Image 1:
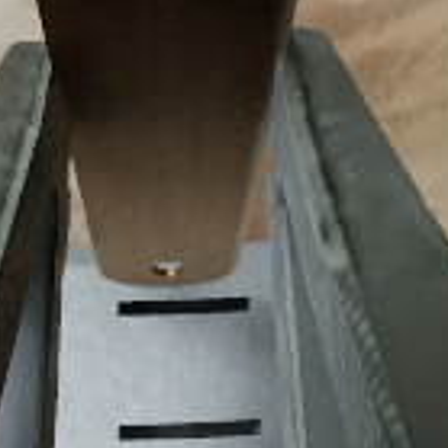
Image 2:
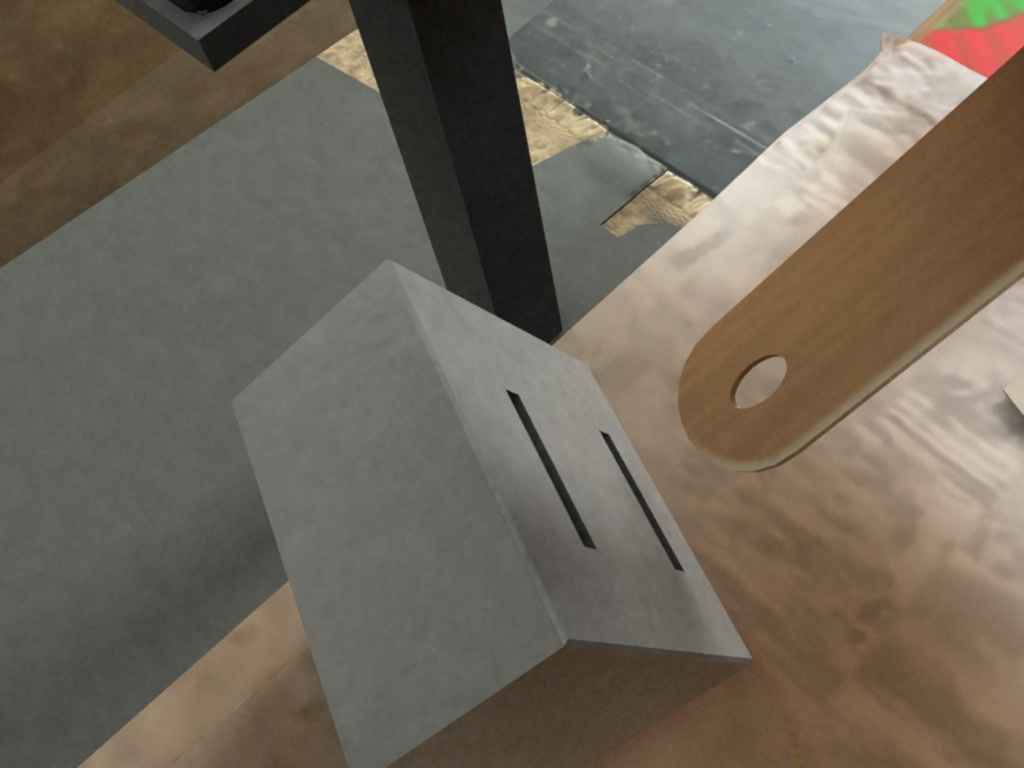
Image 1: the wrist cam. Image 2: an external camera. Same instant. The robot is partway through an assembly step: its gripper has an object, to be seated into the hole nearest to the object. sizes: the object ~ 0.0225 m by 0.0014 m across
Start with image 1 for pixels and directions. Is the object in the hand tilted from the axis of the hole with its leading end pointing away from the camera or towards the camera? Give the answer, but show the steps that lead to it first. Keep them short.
Leading end at (168, 283)
50 mm back along its center line: (168, 193)
If it were straight, that would be at (172, 150)
The difference has a component of 42.3 px towards the camera
At about 6.42 px/mm, that's 42.3 / 6.42 = 6.6 mm
Its tail end leans asin(6.6 / 50) = 8° that way, so its leading end points away from the camera
So: away
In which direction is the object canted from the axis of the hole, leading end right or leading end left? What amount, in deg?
0°
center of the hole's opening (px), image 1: (184, 307)
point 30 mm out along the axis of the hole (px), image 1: (188, 244)
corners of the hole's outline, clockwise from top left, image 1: (117, 301), (250, 296), (251, 311), (117, 316)
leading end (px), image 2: (691, 440)
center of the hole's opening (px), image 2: (640, 498)
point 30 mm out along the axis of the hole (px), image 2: (813, 373)
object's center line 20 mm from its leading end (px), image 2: (799, 349)
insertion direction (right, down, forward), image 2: [-0.73, 0.59, 0.33]
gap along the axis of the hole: 10.7 mm
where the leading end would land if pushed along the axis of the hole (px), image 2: (633, 482)
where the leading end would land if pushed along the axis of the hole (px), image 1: (168, 304)
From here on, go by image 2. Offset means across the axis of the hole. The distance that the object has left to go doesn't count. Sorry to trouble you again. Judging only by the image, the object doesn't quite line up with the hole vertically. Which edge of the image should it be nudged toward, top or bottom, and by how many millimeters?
Bottom, 2.4 mm
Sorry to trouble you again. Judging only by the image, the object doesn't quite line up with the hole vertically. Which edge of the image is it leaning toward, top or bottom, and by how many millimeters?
Top, 2.4 mm
